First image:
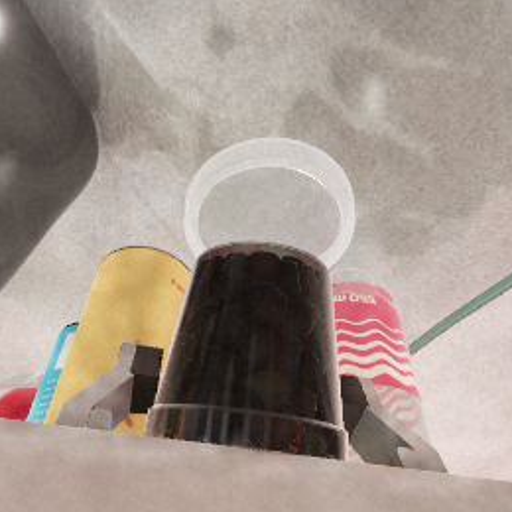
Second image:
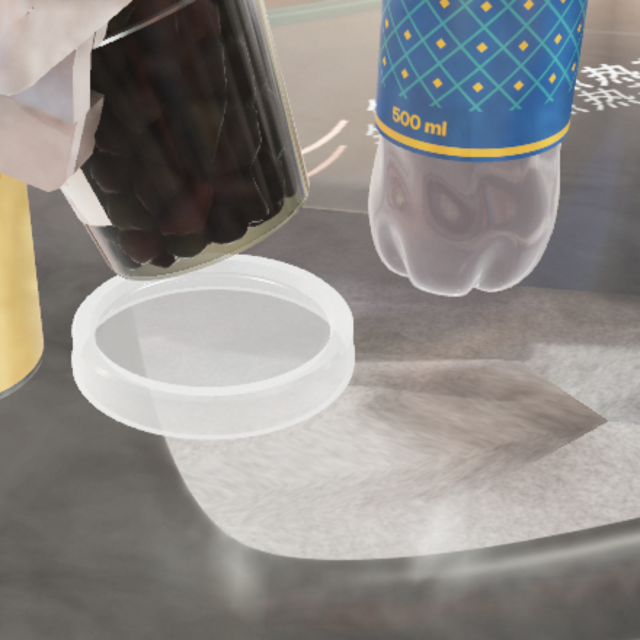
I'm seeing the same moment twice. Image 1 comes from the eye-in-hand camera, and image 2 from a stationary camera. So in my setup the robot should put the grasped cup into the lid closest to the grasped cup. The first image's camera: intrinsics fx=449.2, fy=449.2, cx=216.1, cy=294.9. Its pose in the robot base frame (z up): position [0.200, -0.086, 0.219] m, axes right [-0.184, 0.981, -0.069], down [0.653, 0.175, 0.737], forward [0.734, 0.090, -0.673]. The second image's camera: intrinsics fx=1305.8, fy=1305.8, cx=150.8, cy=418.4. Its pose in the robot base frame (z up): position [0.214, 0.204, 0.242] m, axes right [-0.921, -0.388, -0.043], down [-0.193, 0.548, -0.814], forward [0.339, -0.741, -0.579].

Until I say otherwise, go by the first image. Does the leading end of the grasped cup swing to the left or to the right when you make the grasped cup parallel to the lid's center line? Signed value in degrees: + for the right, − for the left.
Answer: -5
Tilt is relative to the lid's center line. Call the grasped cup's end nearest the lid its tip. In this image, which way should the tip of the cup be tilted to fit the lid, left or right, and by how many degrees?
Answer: Left, 5 degrees
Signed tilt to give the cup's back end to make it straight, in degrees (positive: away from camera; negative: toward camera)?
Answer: -21°
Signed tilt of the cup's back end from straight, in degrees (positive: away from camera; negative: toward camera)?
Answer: +21°
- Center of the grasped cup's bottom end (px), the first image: (260, 272)
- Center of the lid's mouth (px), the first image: (267, 231)
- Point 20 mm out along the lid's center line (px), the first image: (268, 265)
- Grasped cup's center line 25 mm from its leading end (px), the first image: (254, 336)
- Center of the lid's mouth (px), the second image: (211, 318)
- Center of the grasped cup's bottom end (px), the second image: (210, 228)
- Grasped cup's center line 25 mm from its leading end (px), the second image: (169, 131)
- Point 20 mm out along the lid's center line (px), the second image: (210, 246)
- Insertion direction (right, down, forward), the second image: [0.04, 0.81, 0.58]
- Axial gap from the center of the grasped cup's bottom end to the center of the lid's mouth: 23.3 mm
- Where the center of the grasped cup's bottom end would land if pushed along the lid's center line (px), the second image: (211, 312)
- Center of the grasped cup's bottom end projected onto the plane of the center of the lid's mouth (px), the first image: (261, 232)
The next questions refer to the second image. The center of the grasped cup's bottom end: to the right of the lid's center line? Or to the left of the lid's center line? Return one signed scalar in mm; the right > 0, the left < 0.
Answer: 0.0
